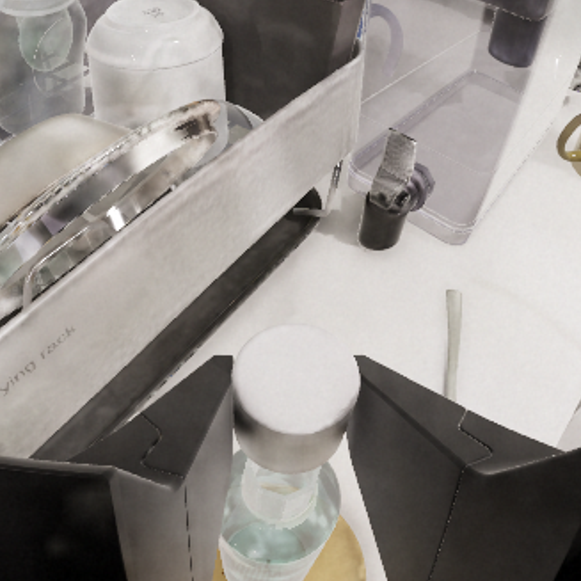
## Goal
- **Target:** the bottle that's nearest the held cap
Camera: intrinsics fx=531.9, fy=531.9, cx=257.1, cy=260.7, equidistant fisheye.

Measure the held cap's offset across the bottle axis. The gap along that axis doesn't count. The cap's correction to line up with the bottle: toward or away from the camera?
Toward
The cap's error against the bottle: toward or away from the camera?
Away
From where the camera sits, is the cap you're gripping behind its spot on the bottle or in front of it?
Behind
